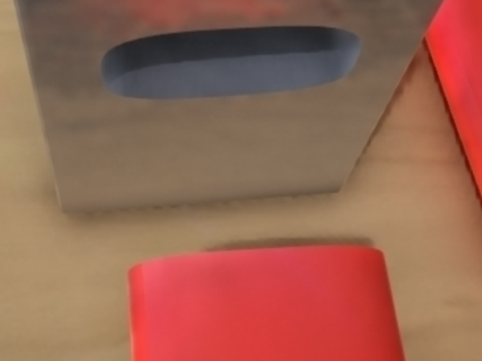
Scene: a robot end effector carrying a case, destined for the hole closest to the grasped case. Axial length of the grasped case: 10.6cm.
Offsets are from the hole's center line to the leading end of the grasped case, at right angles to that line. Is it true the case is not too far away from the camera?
No
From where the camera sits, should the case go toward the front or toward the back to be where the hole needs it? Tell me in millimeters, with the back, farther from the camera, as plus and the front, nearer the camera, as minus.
-9.8 mm
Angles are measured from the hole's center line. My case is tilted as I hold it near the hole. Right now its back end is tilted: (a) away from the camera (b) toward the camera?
b
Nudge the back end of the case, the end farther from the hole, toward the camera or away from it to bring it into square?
Away from it
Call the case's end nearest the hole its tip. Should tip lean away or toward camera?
toward
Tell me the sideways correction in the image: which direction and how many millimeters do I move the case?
Right, 1.2 mm
